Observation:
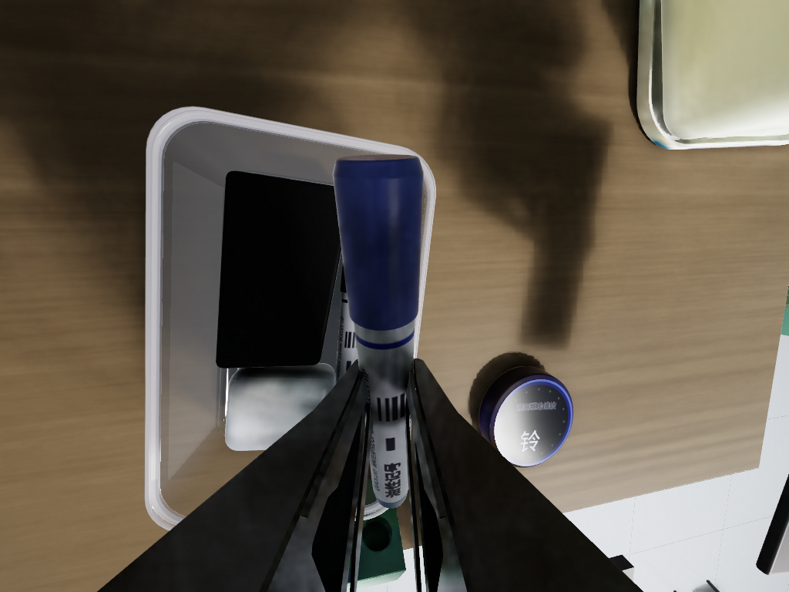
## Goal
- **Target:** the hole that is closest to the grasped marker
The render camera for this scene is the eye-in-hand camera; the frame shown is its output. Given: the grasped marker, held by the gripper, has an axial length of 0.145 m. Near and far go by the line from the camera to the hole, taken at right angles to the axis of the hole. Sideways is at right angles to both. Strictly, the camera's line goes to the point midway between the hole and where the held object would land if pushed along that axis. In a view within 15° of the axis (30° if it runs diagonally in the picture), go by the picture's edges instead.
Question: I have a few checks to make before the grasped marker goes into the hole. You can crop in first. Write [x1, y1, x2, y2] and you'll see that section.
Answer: [310, 372, 530, 592]
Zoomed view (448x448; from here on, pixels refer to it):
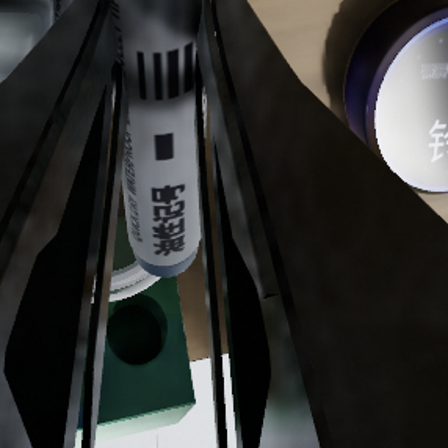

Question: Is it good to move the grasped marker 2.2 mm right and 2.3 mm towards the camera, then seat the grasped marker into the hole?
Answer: Not yet. Swing the grasped marker's tail end 12° right, pivoting on its leading end. Then make that move, and guide it straight in.

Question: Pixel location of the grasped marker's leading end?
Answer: [165, 244]

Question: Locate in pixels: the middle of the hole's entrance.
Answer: [137, 328]

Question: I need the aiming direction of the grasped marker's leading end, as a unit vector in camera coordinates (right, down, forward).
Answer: [0.02, 0.86, 0.52]

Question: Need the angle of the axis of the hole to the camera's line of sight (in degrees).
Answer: 15°

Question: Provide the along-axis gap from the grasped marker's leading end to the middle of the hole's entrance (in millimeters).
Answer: 53.3 mm

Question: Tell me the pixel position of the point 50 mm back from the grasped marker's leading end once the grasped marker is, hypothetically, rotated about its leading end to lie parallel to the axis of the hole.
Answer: [211, 142]
